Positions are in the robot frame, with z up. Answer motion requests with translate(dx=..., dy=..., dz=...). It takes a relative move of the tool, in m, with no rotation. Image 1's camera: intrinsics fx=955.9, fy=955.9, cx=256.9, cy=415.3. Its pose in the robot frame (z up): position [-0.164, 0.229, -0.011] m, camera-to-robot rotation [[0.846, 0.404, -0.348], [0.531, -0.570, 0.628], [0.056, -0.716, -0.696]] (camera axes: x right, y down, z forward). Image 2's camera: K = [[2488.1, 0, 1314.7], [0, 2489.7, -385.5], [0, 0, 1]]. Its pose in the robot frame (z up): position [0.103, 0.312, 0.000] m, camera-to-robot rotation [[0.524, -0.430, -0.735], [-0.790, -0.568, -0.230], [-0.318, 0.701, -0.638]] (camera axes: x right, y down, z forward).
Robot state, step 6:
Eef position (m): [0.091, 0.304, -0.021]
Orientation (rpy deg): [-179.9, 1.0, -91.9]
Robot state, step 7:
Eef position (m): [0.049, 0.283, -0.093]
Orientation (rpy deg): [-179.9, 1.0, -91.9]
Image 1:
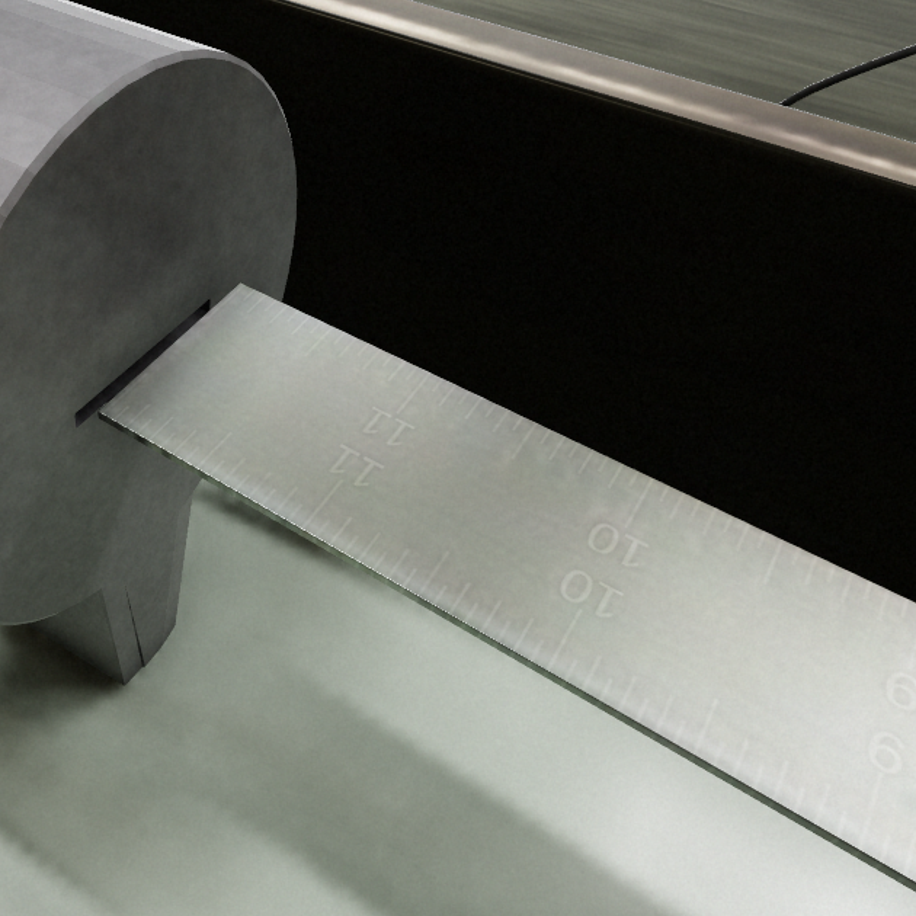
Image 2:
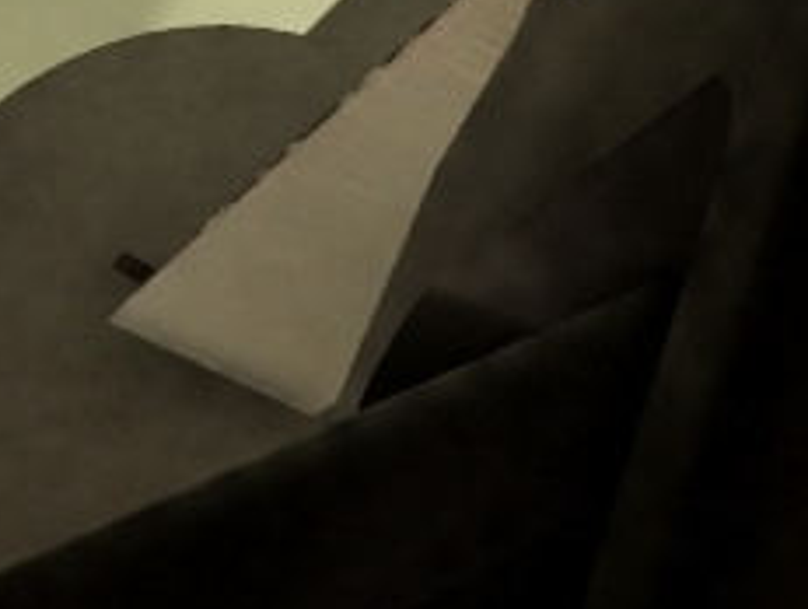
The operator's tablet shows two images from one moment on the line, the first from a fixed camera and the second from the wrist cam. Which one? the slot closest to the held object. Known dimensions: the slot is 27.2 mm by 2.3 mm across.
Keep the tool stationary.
translate(dx=0.000, dy=0.000, dz=0.000)
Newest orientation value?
[-179.9, 1.0, -91.9]
